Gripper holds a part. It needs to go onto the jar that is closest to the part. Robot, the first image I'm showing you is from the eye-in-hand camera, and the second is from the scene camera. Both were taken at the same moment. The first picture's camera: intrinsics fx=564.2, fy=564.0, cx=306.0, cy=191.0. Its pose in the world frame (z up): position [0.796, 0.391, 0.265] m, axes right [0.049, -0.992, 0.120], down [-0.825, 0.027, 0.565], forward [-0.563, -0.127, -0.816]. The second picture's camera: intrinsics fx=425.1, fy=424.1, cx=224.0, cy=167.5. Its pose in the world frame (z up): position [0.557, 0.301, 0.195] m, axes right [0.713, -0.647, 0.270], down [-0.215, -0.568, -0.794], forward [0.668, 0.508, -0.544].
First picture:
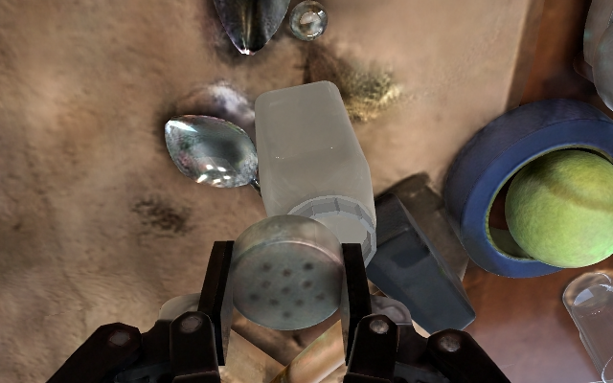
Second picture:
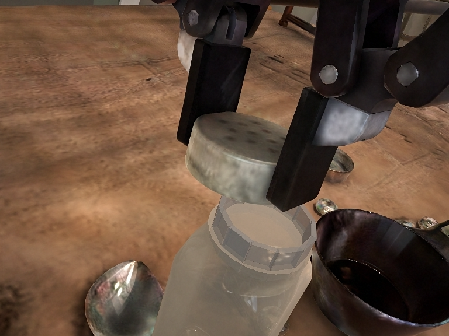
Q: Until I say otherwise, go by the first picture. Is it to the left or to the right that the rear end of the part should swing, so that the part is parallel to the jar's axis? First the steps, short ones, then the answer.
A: Leading end at x=287, y=260
10 mm back along its center line: x=286, y=277
If it were straight, that would be at x=289, y=279
The difference has a component of 2.4 px to the left
At about 2.9 px/mm, that's 2.4 / 2.9 = 0.8 mm
Its rear end leans asin(0.8 / 10) = 5° that way, so its leading end points to the right
So: right
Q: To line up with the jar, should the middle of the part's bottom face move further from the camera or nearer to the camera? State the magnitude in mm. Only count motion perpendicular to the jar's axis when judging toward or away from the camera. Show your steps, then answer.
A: The first picture: leading end at x=287, y=260, jar at x=330, y=249
The second picture: leading end at x=240, y=174, jar at x=268, y=214
Let g be the gap along the axis, d the offset away from the first picture's camera, and s the offset to the right in the first picture
s ≈ -16.5 mm
In the first picture it looks 0.2 mm out along the axis: 0.66 g + 0.75 d + 0.04 s = 0.2
In the second picture it looks 9.0 mm out along the axis: 0.8 g - 0.57 d - 0.17 s = 9.0
Solving: g = 5.3 mm, d = -3.5 mm
So: further, 3.5 mm
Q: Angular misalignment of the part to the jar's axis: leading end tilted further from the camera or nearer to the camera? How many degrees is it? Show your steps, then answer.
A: Leading end at x=287, y=260
10 mm back along its center line: x=286, y=277
If it were straight, that would be at x=289, y=279
The difference has a component of 2.0 px nearer to the camera
At about 2.12 px/mm, that's 2.0 / 2.12 = 0.9 mm
Its rear end leans asin(0.9 / 10) = 5° that way, so its leading end points further from the camera
So: further, 5°
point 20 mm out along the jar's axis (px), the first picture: x=339, y=287
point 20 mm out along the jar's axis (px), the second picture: x=289, y=168
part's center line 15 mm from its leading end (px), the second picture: x=252, y=136
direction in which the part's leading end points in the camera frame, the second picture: [-0.26, 0.86, 0.44]
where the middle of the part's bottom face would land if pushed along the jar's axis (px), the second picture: x=236, y=185
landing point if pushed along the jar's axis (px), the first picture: x=285, y=250
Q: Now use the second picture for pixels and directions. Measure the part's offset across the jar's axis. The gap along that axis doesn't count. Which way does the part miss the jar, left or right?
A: left
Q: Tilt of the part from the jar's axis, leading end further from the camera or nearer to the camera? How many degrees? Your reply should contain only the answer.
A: nearer, 7°
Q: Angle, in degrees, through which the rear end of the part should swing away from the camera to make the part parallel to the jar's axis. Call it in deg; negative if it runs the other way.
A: -7
